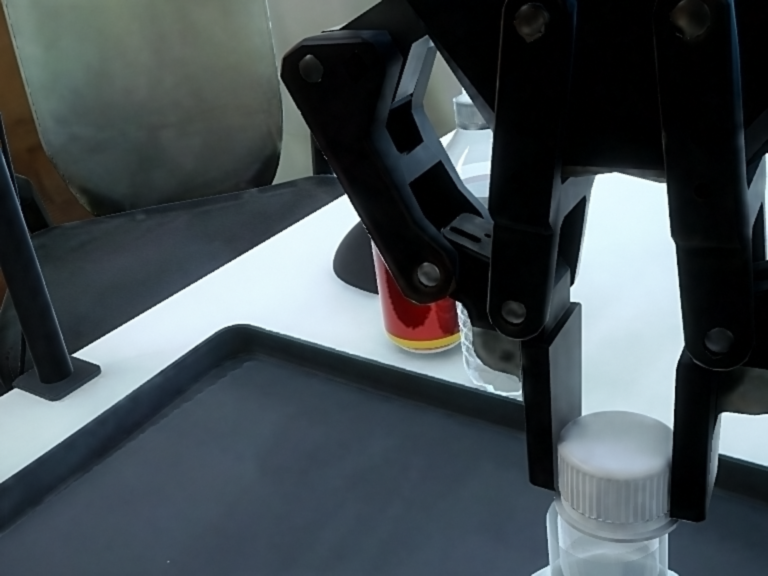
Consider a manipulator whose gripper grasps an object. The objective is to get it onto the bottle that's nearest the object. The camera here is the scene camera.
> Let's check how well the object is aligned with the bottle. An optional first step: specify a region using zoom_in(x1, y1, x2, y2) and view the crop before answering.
zoom_in(490, 326, 740, 576)
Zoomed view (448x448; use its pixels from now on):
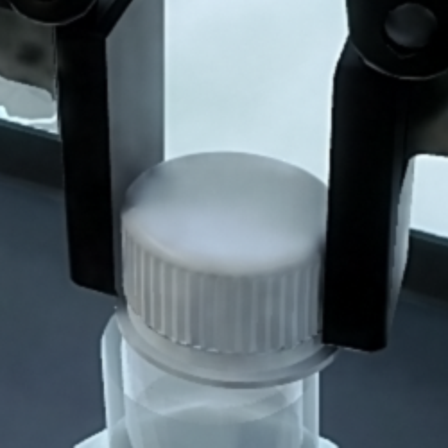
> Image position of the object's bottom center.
(230, 318)
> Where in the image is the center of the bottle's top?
(211, 343)
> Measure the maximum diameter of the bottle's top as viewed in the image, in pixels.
182 px
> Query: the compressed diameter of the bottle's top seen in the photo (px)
120 px
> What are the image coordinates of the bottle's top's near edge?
(212, 407)
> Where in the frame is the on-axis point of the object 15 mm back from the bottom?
(230, 213)
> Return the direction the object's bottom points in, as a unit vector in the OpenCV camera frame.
[0.10, 0.91, 0.39]
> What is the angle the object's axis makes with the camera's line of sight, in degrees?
53°
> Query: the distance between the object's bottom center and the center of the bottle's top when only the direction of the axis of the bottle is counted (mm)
7.2 mm
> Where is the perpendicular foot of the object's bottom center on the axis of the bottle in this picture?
(210, 298)
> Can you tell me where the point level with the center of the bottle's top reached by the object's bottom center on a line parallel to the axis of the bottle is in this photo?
(231, 363)
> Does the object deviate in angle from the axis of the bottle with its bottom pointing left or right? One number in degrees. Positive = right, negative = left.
-1
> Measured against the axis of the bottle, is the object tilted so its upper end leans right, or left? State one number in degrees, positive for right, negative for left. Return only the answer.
1
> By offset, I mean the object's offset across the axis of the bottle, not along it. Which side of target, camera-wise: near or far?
Near.
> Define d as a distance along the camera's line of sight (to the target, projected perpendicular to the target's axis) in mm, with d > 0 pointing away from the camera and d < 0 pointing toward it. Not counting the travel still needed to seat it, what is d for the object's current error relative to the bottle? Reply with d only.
-3.4
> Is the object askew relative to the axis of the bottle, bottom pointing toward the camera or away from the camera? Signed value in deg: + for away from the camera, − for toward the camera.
-4
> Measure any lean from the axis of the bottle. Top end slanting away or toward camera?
away
